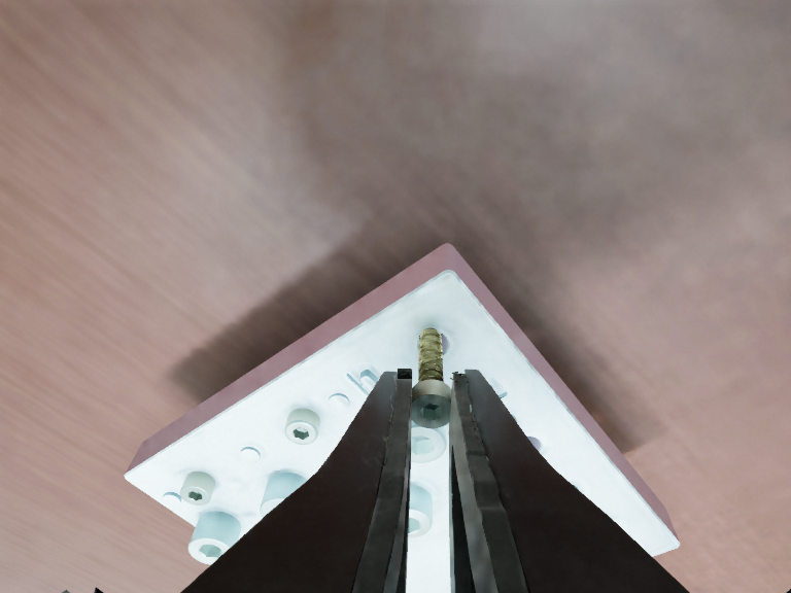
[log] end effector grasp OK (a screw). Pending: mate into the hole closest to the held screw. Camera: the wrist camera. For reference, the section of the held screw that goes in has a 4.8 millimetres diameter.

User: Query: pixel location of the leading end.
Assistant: (430,334)
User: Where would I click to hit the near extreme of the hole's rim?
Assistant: (433,332)
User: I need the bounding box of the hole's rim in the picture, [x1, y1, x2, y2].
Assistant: [418, 332, 448, 356]
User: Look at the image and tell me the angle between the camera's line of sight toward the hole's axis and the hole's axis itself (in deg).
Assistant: 38 degrees
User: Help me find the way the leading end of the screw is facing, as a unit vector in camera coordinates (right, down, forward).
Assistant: [0.04, -0.51, 0.86]
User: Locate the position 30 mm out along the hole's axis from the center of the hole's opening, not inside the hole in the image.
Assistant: (434,449)
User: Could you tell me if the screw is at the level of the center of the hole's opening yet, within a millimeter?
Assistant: Yes
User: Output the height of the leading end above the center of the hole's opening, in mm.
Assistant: 0.8 mm
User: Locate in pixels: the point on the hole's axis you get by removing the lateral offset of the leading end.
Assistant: (433,346)
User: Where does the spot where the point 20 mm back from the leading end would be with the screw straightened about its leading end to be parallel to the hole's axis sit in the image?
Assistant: (429,398)
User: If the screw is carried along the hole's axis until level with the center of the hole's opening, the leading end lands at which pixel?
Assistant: (430,332)
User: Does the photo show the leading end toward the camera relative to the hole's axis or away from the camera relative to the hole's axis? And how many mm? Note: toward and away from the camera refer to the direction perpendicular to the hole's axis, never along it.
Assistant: Toward, 3.4 mm
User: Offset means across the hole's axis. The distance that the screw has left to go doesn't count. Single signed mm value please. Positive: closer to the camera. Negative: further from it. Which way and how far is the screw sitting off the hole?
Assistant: 3.4
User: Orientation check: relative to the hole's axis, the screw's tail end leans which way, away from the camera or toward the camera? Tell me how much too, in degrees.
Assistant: Toward, 2 degrees
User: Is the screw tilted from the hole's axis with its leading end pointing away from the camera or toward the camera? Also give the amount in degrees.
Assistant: Away, 2 degrees
